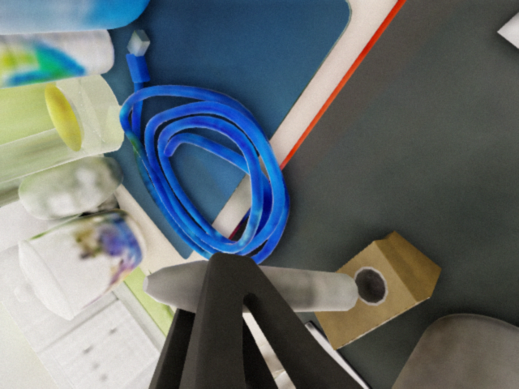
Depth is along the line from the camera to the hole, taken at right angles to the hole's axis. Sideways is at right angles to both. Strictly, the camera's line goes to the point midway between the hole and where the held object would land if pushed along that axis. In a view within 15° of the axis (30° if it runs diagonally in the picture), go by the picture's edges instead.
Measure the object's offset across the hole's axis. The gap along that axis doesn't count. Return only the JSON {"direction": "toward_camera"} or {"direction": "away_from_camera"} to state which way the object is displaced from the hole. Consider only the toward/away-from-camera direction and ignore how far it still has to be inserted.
{"direction": "toward_camera"}
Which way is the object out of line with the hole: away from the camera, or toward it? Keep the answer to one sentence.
It is out of line toward the camera.
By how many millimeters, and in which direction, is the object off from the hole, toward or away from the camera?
3 mm toward the camera
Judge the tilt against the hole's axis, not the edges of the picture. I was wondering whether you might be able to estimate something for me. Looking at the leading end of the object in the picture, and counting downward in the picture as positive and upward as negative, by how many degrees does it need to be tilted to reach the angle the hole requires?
-10°
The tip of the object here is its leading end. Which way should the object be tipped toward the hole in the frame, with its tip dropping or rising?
rising
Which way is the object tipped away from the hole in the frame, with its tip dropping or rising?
dropping
